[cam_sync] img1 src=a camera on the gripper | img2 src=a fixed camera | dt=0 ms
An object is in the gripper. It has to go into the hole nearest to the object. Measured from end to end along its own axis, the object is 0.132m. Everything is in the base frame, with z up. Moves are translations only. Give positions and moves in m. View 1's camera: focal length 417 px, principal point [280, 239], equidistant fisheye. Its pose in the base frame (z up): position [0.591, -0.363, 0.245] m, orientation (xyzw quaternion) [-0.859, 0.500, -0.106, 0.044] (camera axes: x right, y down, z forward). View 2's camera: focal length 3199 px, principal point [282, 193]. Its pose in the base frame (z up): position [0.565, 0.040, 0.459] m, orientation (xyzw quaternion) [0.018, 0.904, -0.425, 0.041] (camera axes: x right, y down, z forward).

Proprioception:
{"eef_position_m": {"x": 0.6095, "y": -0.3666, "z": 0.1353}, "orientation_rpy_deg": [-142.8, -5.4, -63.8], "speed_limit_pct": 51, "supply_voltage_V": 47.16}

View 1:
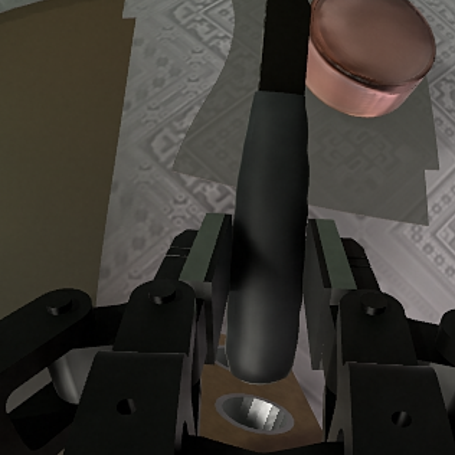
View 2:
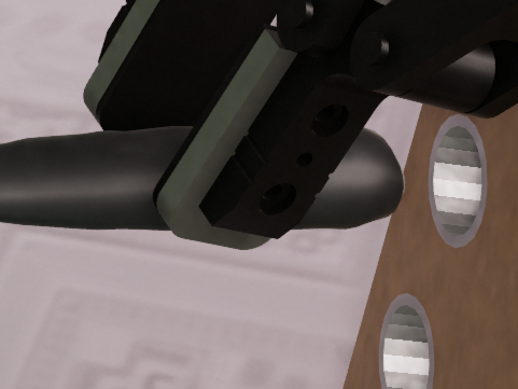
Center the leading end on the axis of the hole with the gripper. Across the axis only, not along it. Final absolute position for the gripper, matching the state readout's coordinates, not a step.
{"x": 0.6110, "y": -0.3696, "z": 0.1334}

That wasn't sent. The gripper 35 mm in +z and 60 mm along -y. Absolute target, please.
{"x": 0.6095, "y": -0.4266, "z": 0.1703}
